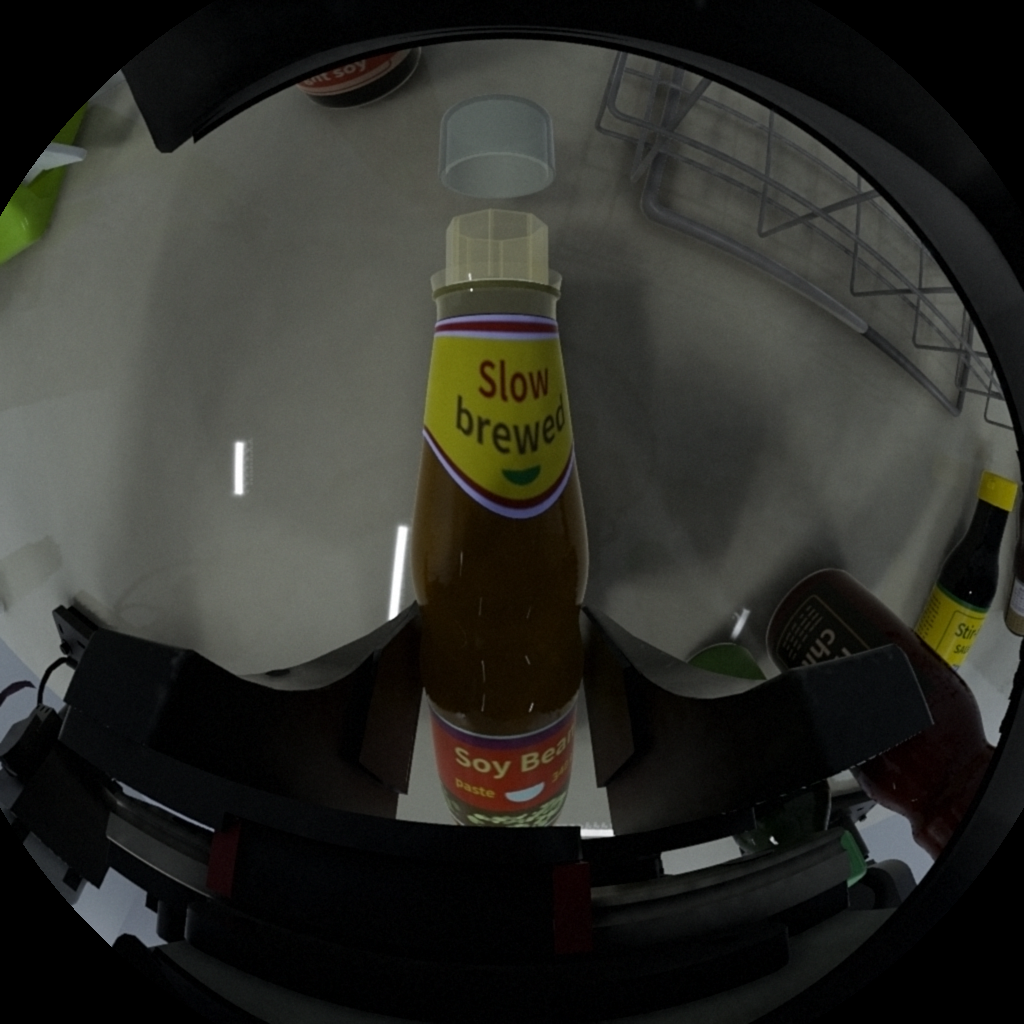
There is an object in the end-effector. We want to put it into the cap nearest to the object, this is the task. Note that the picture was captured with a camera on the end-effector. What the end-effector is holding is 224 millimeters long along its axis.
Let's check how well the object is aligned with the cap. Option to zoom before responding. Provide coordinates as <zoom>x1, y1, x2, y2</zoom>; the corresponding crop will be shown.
<zoom>290, 60, 770, 540</zoom>
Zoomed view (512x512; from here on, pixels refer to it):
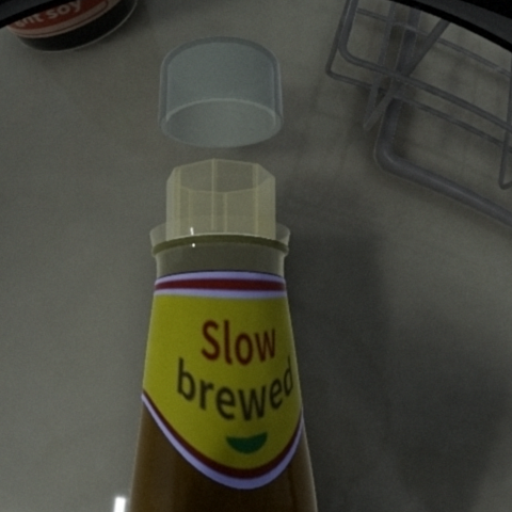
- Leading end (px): (220, 178)
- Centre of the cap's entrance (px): (220, 125)
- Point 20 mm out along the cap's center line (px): (221, 192)
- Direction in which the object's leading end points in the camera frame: [0.00, -0.94, -0.33]
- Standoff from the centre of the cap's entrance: 17.1 mm
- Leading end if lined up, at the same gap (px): (221, 181)
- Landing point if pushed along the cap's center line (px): (219, 120)

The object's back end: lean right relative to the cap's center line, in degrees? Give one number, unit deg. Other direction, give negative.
-0.6

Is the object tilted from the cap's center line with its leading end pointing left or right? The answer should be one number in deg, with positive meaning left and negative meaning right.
-0.6

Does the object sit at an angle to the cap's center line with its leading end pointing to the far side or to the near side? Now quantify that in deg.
0.7 deg to the far side

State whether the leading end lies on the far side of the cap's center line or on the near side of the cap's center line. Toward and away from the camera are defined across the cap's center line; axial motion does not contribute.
Near side

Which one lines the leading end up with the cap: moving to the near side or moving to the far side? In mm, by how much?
2.9 mm to the far side
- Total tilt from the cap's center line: 0.9 deg
